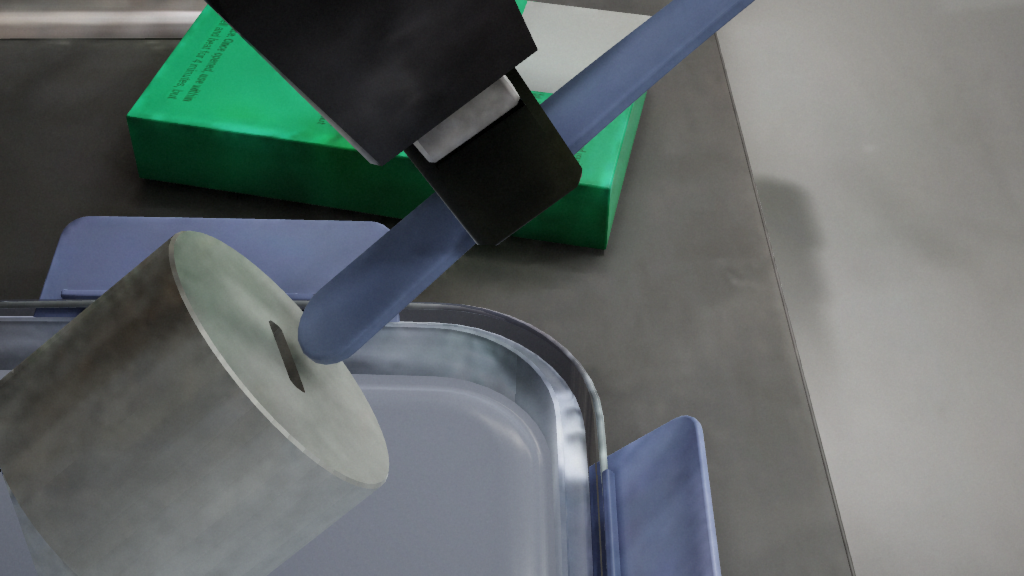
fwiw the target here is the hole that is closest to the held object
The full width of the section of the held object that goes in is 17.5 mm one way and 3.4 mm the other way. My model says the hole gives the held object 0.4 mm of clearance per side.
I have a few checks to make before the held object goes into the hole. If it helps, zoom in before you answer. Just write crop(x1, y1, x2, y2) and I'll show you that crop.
crop(180, 190, 470, 480)
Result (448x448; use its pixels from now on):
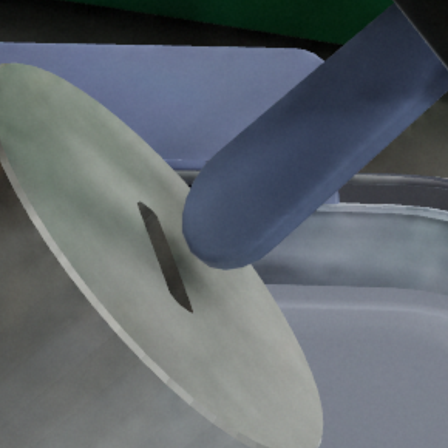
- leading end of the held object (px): x=190, y=247
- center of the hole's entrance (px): x=164, y=255
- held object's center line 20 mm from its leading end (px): x=324, y=134
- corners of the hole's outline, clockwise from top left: x=134, y=196, x=157, y=213, x=195, y=316, x=172, y=299
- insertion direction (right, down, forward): [-0.78, 0.62, 0.13]
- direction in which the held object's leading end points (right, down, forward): [-0.76, 0.64, 0.08]
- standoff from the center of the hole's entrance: 2.6 mm
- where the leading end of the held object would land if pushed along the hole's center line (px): x=173, y=261
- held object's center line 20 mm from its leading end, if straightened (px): x=325, y=138
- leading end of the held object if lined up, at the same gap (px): x=181, y=240
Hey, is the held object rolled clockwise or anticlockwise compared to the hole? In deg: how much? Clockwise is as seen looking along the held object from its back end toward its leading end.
1° clockwise
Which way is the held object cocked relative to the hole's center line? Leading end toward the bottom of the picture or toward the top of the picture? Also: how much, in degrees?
1° down
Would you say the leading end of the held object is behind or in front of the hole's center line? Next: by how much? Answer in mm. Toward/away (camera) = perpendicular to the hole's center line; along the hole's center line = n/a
1.1 mm behind
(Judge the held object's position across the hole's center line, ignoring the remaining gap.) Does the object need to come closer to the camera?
Yes.
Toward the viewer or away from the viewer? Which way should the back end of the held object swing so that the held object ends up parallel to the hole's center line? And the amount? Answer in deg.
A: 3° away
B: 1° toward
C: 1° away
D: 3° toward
D
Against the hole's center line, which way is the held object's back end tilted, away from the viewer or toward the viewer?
away
